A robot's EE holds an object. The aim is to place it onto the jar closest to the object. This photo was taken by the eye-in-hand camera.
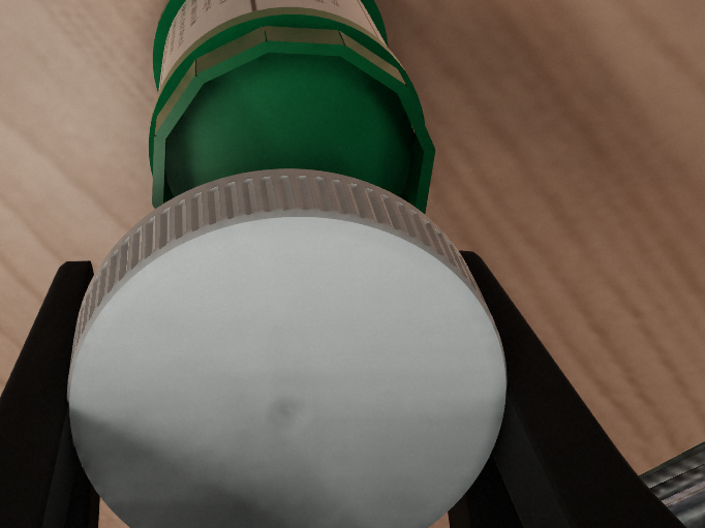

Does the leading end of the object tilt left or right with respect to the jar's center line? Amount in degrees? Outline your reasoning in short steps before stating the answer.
Leading end at x=280, y=356
10 mm back along its center line: x=289, y=419
If it were straight, that would be at x=287, y=420
The difference has a component of 2.3 px right
At about 11.01 px/mm, that's 2.3 / 11.01 = 0.2 mm
Its back end leans asin(0.2 / 10) = 1° that way, so its leading end points left
=> Left, 1°

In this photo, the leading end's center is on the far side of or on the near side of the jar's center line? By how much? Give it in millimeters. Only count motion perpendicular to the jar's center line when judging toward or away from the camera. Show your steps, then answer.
Leading end at x=280, y=356, jar at x=291, y=177
Gap along the axis ≈ 28.1 mm
Pushed straight on, it lands at x=265, y=227
Its miss has a component of 45.5 px to the far side
Scale that way ≈ 7.2 px/mm
Offset = 45.5 / 7.2 = 6.3 mm
=> Far side, 6.3 mm

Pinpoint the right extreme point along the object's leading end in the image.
x=484, y=325

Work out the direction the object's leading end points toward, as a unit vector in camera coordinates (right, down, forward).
[-0.04, -0.41, 0.91]

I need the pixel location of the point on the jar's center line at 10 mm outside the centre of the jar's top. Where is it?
x=298, y=214

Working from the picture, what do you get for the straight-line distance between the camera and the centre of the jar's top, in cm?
12.1 cm
